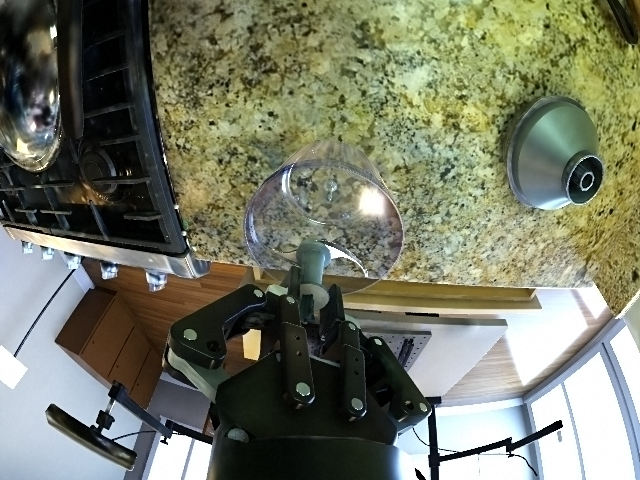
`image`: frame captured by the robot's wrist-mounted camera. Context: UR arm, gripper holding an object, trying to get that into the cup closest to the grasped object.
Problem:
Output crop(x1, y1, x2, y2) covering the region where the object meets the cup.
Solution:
crop(180, 90, 440, 350)
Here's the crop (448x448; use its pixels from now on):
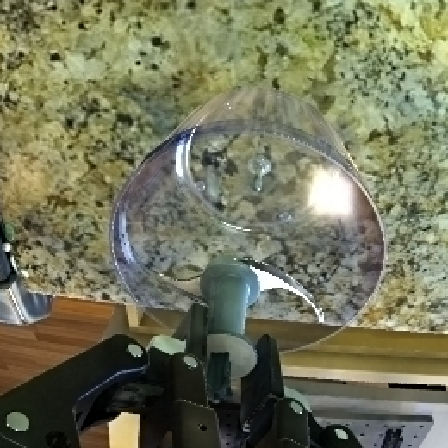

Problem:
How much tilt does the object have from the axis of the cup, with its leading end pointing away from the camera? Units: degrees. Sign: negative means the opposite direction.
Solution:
+6

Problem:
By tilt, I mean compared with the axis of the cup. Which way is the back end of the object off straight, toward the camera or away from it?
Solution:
Toward the camera, by 6°.

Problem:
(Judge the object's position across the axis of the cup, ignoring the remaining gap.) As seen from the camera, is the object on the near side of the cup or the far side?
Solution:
far

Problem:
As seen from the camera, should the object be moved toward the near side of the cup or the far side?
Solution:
near

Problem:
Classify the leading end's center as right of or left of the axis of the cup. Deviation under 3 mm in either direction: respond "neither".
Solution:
left

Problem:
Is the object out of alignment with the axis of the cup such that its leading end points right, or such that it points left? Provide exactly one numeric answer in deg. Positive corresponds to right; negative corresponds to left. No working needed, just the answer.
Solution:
-3

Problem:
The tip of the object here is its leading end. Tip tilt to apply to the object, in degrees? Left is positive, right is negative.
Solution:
-3°
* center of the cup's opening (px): (244, 260)
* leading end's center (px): (231, 275)
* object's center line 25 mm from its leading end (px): (228, 308)
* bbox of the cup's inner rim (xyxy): [113, 133, 382, 350]
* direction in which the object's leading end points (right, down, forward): [0.04, -0.54, 0.84]
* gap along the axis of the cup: 2 mm
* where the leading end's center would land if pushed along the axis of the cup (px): (231, 273)
